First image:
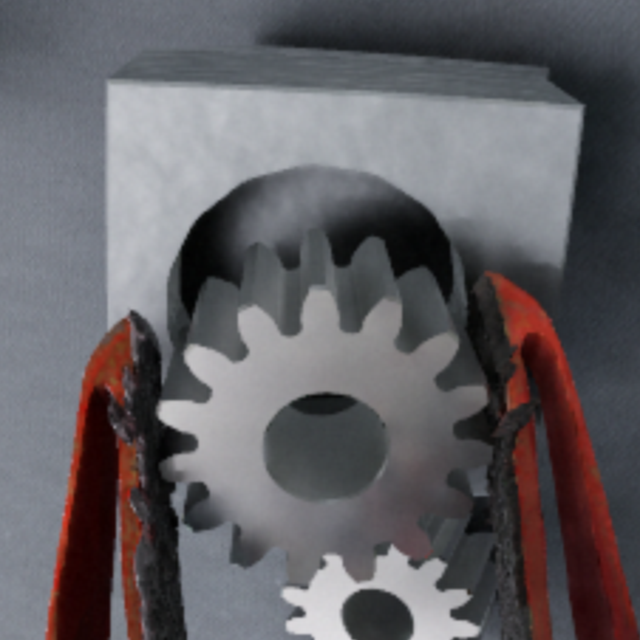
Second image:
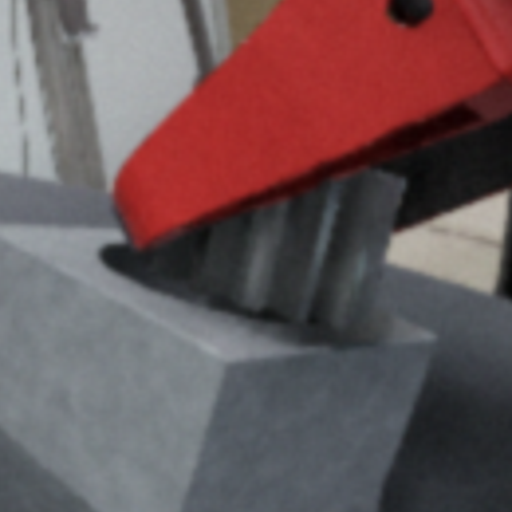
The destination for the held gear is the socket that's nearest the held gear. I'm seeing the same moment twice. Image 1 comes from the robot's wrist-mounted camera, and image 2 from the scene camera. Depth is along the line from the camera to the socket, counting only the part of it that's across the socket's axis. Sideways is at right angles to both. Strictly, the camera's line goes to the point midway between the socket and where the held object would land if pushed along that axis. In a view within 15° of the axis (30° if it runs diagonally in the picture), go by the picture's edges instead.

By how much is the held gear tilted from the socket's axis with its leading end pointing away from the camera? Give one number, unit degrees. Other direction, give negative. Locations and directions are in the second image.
-1

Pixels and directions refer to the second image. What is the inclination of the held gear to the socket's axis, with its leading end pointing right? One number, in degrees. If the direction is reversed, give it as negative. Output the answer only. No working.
1

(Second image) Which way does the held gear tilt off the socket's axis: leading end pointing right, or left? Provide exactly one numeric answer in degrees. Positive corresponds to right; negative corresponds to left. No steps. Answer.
1

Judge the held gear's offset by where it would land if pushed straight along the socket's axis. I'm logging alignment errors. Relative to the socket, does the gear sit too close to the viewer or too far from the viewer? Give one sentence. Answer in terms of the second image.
It sits too close to the viewer.

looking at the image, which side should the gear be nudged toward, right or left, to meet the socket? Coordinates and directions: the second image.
left
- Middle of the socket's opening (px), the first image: [316, 312]
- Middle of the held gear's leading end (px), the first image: [321, 368]
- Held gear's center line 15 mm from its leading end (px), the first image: [324, 413]
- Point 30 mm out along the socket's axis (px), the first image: [318, 408]
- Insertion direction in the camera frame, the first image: [0.04, -0.30, 0.95]
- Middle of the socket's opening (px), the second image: [214, 278]
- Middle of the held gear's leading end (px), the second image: [253, 284]
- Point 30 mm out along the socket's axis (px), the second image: [252, 116]
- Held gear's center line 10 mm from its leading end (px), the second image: [266, 229]
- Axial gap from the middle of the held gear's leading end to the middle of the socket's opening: 1.7 mm
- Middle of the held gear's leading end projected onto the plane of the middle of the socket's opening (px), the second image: [250, 294]
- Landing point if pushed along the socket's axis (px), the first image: [321, 363]

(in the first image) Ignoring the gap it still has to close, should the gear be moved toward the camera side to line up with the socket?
Yes
